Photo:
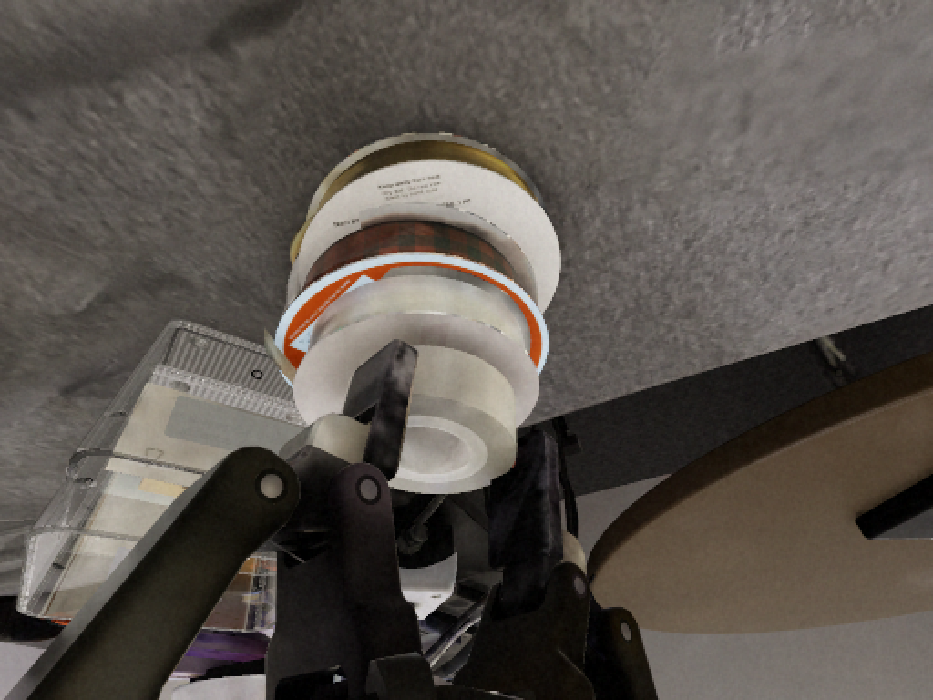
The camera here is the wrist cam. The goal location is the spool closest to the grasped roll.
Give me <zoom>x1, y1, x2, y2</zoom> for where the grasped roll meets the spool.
<zoom>220, 130, 680, 590</zoom>
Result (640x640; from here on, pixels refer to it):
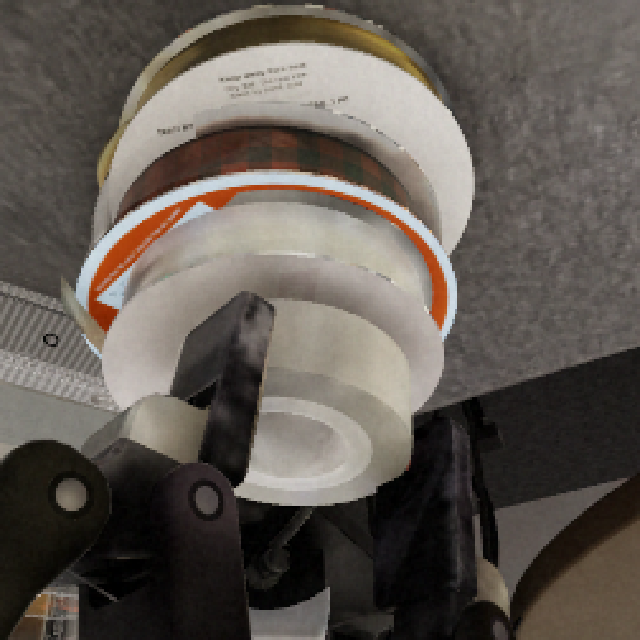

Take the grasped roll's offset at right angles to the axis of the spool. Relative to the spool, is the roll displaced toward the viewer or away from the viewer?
Toward the viewer

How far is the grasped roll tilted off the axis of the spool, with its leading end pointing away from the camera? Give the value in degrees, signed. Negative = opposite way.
+1

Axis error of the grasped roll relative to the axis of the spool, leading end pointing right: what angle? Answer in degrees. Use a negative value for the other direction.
+8

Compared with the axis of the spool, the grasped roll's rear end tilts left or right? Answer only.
left

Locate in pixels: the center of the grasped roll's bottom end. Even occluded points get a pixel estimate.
[295, 378]

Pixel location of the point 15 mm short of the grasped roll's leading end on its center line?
[288, 433]

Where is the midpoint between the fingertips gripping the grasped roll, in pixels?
[335, 373]

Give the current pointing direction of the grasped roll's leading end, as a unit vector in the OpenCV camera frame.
[0.06, -0.73, 0.68]

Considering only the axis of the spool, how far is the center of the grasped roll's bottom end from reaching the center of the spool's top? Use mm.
6.9 mm

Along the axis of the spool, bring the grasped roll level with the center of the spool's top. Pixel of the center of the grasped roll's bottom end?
[294, 354]
